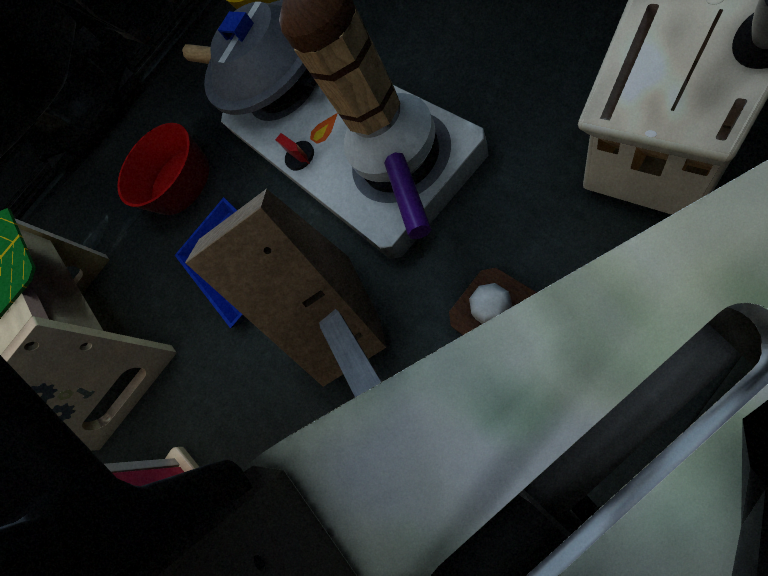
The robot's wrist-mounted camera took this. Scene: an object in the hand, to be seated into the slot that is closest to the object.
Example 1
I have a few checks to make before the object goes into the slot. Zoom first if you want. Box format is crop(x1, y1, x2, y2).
crop(270, 220, 420, 370)
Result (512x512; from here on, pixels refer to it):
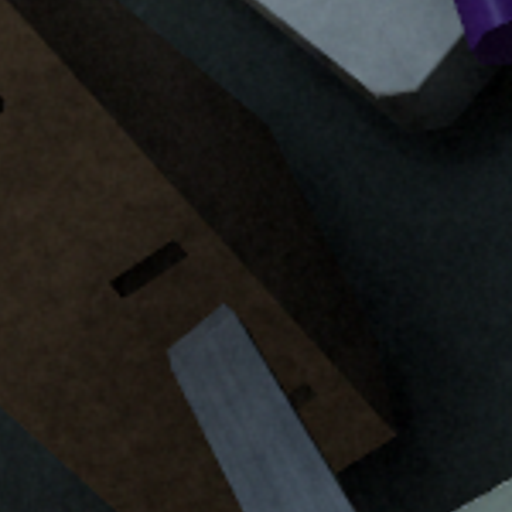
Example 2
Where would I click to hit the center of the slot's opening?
(148, 269)
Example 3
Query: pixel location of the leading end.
(197, 327)
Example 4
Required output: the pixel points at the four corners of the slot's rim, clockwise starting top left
(107, 283), (173, 239), (189, 255), (123, 299)
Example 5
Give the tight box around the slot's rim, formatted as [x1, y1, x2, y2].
[107, 239, 189, 299]
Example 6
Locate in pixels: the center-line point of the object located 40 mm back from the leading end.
(276, 469)
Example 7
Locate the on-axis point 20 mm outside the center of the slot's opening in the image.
(149, 326)
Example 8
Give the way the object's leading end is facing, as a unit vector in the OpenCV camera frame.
[-0.40, -0.46, 0.79]
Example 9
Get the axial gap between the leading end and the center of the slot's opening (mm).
40 mm
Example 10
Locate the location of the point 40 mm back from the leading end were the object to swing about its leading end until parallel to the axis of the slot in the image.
(207, 483)
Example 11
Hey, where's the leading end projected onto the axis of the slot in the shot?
(149, 391)
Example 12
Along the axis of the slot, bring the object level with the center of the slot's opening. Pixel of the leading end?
(189, 211)
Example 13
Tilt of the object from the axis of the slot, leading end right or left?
Left
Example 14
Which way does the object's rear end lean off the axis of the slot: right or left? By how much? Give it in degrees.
Right, 14 deg
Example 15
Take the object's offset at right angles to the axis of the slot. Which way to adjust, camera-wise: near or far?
Far.
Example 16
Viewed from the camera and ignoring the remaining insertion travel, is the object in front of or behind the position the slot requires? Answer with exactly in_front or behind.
in_front
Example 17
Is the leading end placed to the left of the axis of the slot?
No
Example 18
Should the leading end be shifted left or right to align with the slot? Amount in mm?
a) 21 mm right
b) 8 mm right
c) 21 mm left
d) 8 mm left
d
